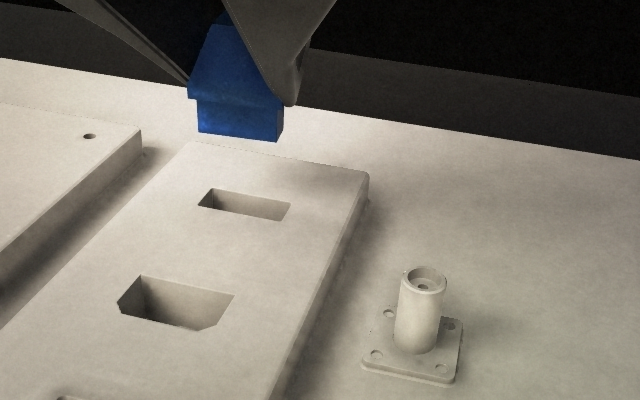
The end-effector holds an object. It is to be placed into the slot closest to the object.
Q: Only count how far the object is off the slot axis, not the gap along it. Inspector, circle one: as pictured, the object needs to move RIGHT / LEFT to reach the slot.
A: Right
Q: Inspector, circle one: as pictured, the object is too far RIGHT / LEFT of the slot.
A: Left
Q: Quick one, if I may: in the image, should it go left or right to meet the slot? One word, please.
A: right
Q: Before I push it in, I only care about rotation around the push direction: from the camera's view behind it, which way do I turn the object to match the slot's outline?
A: Clockwise
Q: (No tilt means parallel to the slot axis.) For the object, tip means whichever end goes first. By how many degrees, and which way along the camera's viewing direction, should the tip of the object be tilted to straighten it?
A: 2° toward the camera
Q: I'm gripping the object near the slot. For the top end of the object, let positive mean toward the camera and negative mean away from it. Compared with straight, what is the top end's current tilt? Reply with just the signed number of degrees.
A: 2
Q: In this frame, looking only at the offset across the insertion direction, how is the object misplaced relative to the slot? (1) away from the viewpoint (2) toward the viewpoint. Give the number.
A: 1
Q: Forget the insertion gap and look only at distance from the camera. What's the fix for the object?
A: Move it toward the camera.
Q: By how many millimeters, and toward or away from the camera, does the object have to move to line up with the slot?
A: 1.6 mm toward the camera.
